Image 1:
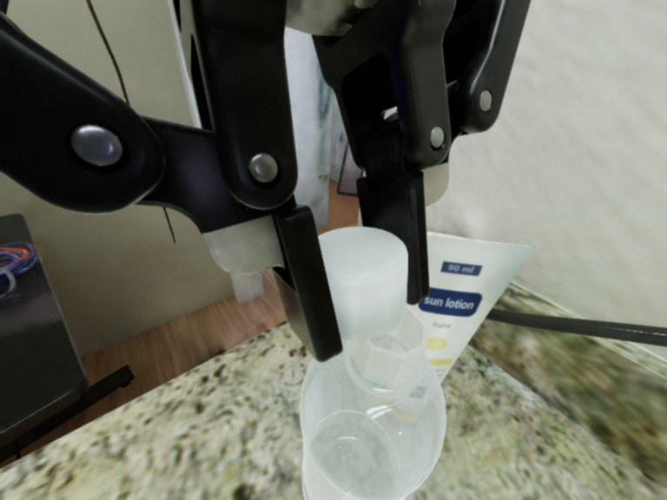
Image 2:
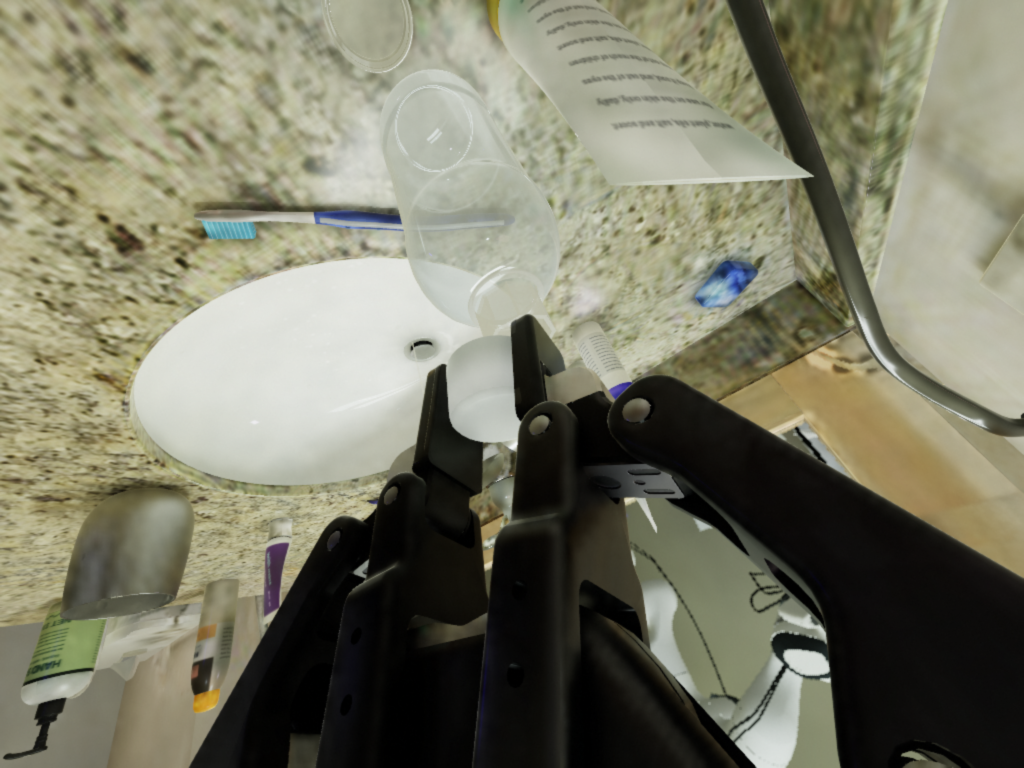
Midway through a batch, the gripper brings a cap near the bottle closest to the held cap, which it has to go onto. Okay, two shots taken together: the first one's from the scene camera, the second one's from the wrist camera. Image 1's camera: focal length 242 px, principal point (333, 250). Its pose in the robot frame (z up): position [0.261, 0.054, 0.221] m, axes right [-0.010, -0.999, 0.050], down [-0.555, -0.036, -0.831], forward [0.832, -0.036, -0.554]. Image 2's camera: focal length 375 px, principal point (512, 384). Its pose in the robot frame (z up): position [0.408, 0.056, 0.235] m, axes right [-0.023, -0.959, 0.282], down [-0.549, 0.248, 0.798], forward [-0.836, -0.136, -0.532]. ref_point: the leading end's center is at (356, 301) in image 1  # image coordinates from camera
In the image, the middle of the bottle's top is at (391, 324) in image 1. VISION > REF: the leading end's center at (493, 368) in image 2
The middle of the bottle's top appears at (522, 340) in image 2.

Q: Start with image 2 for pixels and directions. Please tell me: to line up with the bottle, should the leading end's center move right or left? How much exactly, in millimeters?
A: 11.9 mm right

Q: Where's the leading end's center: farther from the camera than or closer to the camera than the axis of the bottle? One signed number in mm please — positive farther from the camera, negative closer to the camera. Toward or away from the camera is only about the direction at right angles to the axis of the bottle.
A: -3.2

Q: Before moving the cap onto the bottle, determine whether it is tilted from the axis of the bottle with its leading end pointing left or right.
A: Right

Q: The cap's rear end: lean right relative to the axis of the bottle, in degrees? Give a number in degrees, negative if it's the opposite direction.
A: -7

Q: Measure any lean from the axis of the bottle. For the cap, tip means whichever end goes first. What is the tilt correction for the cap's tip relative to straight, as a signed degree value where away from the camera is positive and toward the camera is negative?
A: -6°

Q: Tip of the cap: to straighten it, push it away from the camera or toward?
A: Toward
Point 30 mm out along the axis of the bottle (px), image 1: (413, 246)
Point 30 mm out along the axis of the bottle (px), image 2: (553, 416)
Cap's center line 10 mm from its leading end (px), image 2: (496, 393)
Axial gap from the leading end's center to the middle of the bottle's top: 8.9 mm
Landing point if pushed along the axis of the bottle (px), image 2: (486, 346)
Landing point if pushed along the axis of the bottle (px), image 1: (353, 321)

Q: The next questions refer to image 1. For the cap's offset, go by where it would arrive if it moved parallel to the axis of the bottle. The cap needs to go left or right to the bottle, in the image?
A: Right

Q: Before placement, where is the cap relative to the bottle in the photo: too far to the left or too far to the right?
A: It's too far to the left.
